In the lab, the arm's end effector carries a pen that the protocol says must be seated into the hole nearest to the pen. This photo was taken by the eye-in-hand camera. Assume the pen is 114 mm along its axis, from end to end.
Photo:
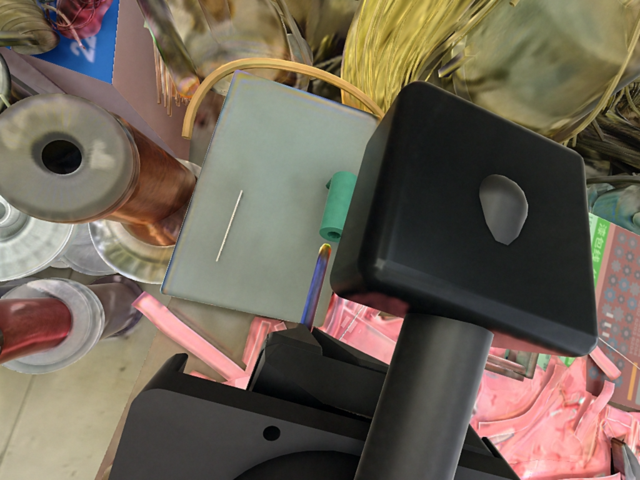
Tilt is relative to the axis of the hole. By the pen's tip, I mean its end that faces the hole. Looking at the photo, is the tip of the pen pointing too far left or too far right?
It's pointing too far right.

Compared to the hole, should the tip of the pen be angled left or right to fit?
Left.

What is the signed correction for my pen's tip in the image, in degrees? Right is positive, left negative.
-2°

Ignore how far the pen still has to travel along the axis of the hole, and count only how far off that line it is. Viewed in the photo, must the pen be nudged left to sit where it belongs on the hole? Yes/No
No

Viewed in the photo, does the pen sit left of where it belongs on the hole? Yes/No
Yes

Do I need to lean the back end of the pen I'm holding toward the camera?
Yes.

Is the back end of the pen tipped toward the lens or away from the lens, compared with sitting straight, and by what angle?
Away from the lens, 4°

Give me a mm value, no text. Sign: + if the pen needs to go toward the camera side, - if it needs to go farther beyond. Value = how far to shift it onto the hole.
3.8
